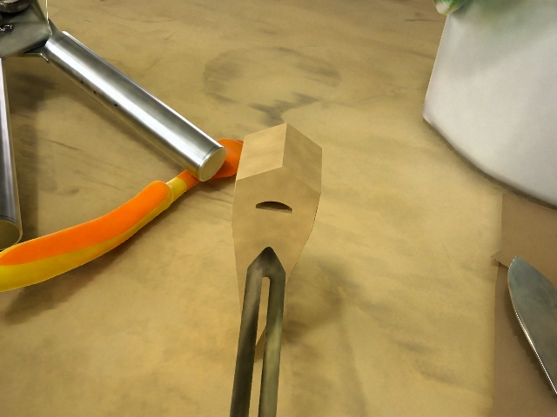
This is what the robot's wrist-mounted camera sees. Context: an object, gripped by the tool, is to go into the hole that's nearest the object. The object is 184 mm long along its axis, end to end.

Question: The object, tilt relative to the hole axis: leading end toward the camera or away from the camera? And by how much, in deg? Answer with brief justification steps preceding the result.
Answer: If it were straight, the object would be seen about 40° from end-on
It's seen about 53° from end-on
Its rear end leans 53 - 40 = 13° away from the camera, so its leading end points toward the camera
Final answer: toward, 13°

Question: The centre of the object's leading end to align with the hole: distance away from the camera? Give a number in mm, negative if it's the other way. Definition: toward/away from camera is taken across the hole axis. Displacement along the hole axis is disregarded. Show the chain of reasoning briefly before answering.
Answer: Leading end at (269, 247), hole at (274, 206)
Gap along the axis ≈ 17.5 mm
Pushed straight in, it lands at (274, 207)
Its miss has a component of 0.8 px away from the camera
Scale that way ≈ 2.88 px/mm
Offset = 0.8 / 2.88 = 0.3 mm
Final answer: -0.3
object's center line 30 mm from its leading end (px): (257, 352)
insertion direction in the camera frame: [0.06, -0.60, 0.80]
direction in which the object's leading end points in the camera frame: [0.08, -0.75, 0.65]
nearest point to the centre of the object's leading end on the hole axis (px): (270, 246)
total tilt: 12°
